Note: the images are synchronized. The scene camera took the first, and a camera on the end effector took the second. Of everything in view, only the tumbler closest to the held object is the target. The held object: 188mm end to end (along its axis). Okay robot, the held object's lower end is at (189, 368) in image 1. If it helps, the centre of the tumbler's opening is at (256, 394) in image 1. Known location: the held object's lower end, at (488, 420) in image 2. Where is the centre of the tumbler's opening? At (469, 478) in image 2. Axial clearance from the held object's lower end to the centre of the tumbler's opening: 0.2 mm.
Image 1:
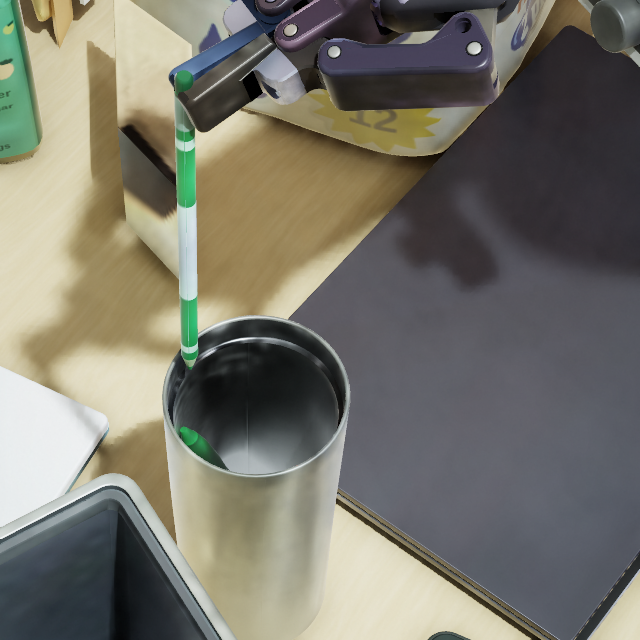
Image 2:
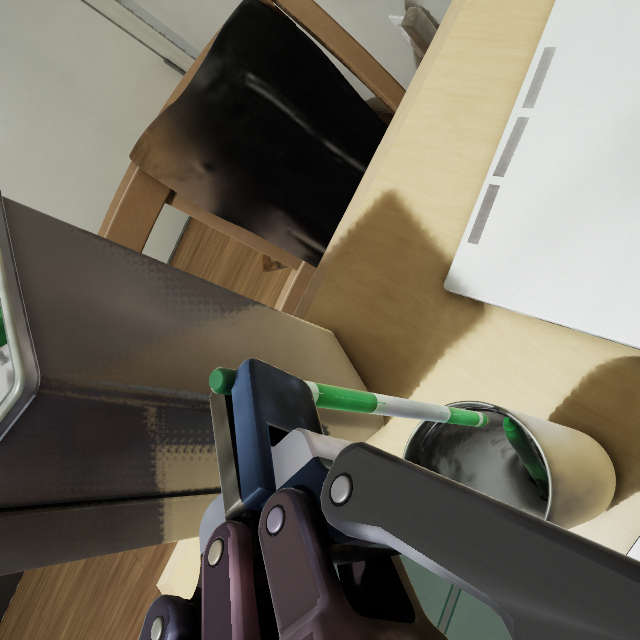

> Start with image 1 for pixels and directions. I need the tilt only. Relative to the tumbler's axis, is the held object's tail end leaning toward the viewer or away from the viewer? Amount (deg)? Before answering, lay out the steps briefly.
Leading end at (189, 368)
50 mm back along its center line: (188, 302)
If it were straight, that would be at (186, 302)
The difference has a component of 0.5 px away from the viewer
At about 2.05 px/mm, that's 0.5 / 2.05 = 0.2 mm
Its tail end leans asin(0.2 / 50) = 0° that way
So: 0°
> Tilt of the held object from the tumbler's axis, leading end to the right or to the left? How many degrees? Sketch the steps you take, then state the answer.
Leading end at (189, 368)
50 mm back along its center line: (188, 302)
If it were straight, that would be at (186, 302)
The difference has a component of 2.1 px to the right
At about 2.48 px/mm, that's 2.1 / 2.48 = 0.8 mm
Its tail end leans asin(0.8 / 50) = 1° that way, so its leading end points to the left
So: left, 1°
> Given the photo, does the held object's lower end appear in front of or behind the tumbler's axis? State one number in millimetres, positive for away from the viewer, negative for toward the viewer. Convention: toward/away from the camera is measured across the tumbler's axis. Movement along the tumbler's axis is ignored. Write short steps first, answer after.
Image 1: leading end at (189, 368), tumbler at (256, 394)
Image 2: leading end at (488, 420), tumbler at (469, 478)
Let g be the gap along the axis, d the offset away from image 1's camera, and s the offset to the right in image 1
s ≈ -27.7 mm
In image 1 it looks 10.9 mm out along the axis: 0.52 g + 0.85 d + 0.03 s = 10.9
In image 2 it looks -12.3 mm out along the axis: 0.37 g - 0.93 d - 0.01 s = -12.3
Solving: g = 0.3 mm, d = 13.6 mm
So: 13.6
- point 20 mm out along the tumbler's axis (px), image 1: (256, 369)
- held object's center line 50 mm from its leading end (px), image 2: (448, 414)
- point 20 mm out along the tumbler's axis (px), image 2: (453, 479)
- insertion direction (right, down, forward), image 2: [0.60, 0.21, 0.77]
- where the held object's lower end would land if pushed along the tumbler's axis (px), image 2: (488, 420)
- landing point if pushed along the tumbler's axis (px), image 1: (189, 368)
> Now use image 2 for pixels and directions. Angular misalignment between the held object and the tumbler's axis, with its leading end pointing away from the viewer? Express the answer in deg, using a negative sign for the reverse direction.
0
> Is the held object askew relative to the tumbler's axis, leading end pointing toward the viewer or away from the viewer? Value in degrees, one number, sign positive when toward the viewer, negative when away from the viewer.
0
